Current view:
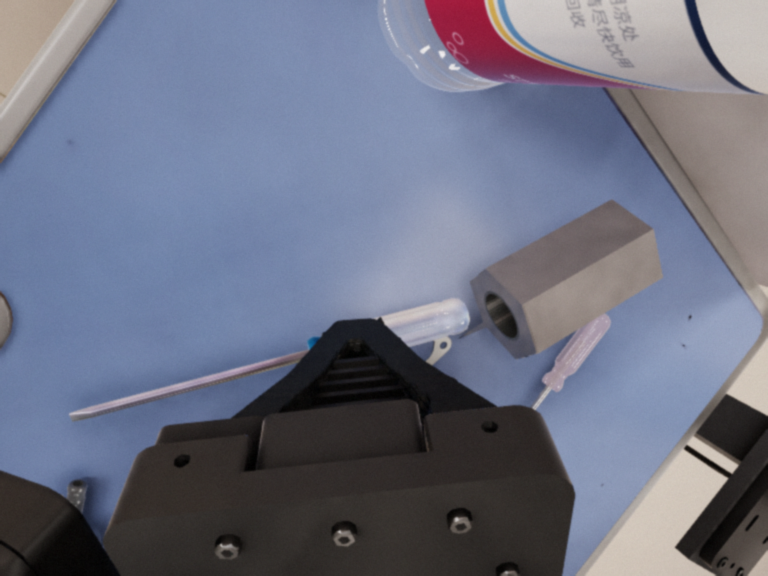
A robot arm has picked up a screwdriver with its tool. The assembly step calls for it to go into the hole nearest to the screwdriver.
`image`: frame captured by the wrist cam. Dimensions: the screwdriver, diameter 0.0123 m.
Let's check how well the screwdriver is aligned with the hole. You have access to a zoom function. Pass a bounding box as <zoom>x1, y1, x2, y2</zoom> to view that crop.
<zoom>370, 210, 570, 410</zoom>
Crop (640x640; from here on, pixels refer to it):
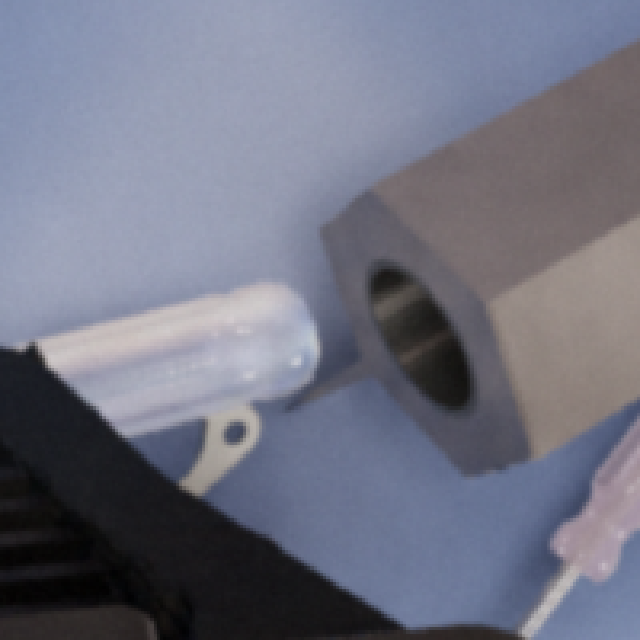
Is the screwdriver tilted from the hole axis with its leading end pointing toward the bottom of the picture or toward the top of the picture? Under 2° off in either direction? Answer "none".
Down
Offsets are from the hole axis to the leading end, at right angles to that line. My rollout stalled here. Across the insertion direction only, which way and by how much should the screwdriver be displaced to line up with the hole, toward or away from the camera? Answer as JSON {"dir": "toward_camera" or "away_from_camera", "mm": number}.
{"dir": "toward_camera", "mm": 4}
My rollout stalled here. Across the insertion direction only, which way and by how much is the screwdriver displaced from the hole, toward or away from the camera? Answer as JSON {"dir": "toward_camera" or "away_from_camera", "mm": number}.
{"dir": "away_from_camera", "mm": 4}
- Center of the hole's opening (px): (419, 339)
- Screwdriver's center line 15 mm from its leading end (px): (179, 363)
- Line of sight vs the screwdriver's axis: 70°
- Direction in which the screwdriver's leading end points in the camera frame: [0.95, -0.23, 0.22]
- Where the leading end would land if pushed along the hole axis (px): (375, 291)
